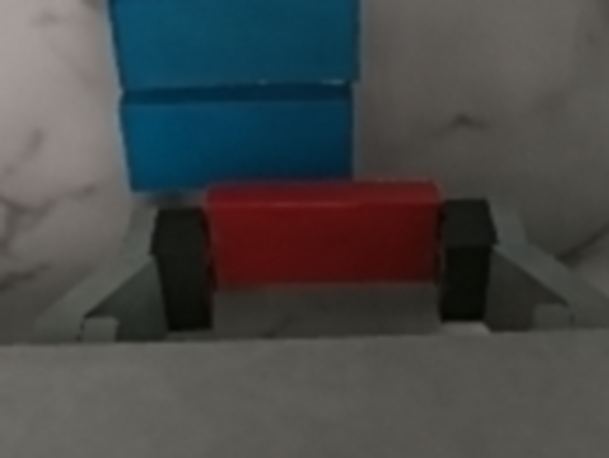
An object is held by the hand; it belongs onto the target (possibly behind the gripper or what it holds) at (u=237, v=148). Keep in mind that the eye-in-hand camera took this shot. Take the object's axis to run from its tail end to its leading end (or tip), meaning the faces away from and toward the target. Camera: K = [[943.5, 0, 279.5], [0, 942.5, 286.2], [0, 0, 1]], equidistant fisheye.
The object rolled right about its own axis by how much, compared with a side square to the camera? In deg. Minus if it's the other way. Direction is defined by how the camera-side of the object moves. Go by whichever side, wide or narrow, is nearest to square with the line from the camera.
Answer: 1
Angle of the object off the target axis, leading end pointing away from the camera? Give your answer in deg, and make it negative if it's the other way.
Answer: 1
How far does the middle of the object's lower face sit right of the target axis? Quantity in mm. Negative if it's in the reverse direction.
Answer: 16
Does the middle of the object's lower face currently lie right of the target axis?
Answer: Yes
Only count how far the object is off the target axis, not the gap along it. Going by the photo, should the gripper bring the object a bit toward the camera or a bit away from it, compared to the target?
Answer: A bit toward the camera, 14 mm.
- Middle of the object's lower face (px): (322, 221)
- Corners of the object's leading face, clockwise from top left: (206, 183), (437, 179), (431, 258), (214, 262)
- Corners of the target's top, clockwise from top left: (115, 106), (354, 99), (353, 189), (129, 194)
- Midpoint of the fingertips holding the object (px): (323, 226)
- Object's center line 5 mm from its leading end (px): (323, 237)
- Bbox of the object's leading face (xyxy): [206, 179, 437, 262]
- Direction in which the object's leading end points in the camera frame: [0.02, -0.66, 0.75]
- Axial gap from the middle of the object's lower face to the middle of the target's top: 4 mm
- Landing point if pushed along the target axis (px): (322, 208)
